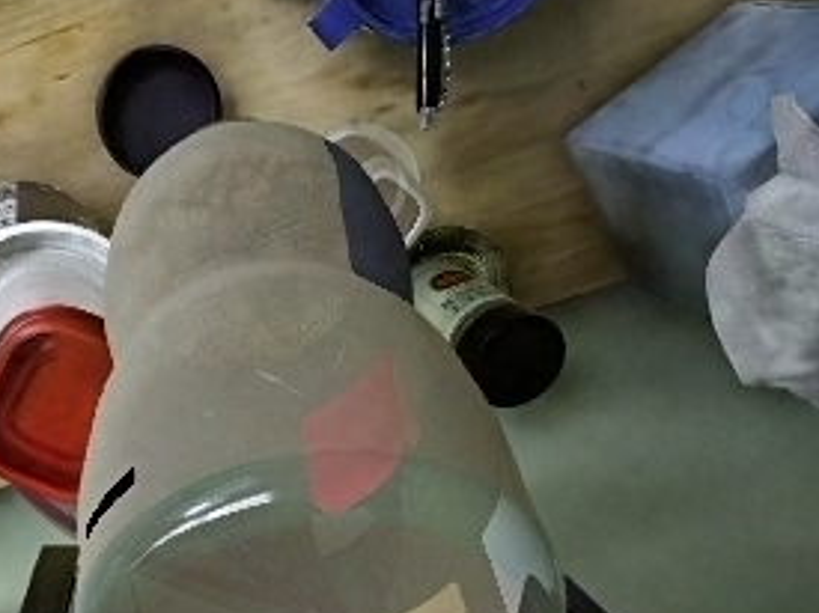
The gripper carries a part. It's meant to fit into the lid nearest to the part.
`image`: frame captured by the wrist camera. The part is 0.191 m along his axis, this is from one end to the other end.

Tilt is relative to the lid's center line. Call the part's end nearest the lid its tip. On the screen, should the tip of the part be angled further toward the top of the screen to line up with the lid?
No
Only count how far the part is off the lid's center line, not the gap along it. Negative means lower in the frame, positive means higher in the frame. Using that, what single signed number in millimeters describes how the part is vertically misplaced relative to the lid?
-5.6 mm
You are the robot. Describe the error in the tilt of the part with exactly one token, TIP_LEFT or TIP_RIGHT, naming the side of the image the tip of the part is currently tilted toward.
TIP_RIGHT
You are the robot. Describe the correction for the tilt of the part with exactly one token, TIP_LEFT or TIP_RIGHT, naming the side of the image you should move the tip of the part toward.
TIP_LEFT
